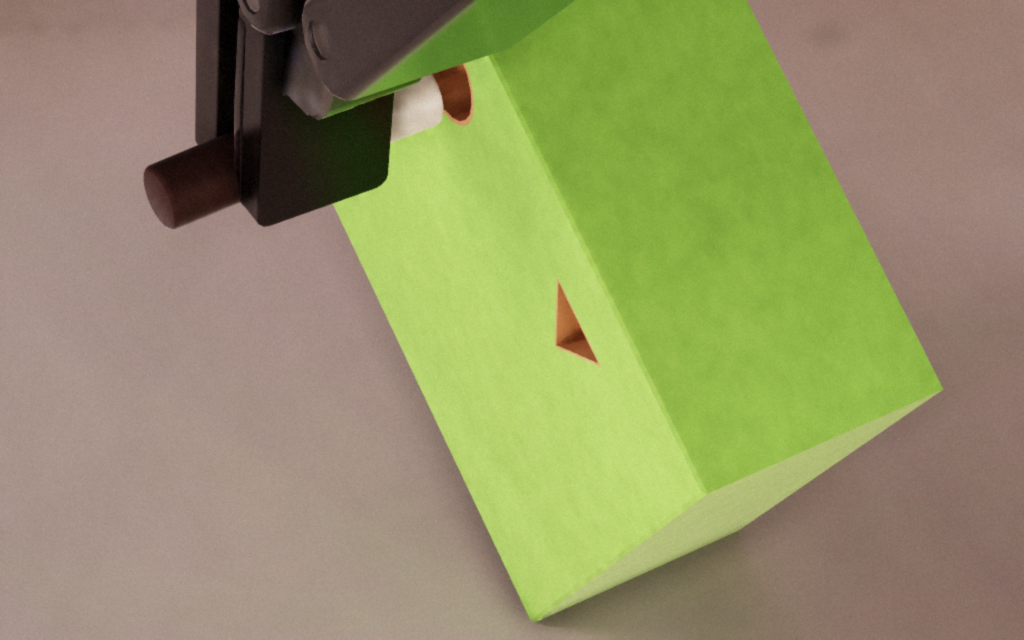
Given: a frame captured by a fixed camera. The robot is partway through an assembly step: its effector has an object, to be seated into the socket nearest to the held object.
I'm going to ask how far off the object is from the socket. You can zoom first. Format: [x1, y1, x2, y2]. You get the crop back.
[320, 0, 580, 260]
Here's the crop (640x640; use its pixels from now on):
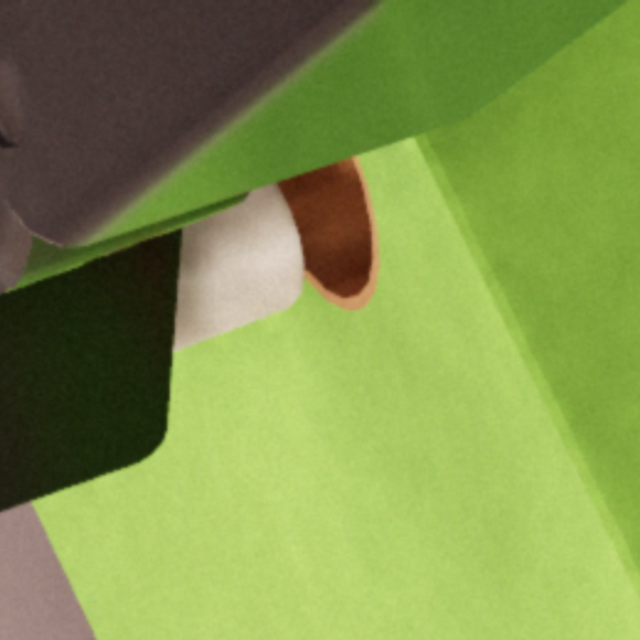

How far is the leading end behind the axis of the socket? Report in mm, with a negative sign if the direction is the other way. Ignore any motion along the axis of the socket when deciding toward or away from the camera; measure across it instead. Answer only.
2.2

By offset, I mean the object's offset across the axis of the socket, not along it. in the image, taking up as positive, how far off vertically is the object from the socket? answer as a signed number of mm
-1.9 mm

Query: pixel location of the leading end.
(266, 226)

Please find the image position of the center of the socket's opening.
(309, 177)

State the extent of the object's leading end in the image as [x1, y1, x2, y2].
[224, 147, 309, 304]

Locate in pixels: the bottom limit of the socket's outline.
(353, 298)

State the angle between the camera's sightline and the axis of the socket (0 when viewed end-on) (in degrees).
68°

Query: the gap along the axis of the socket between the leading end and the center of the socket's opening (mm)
2.7 mm

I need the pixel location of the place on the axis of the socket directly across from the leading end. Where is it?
(268, 192)

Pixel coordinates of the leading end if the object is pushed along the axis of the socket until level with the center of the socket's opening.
(307, 211)
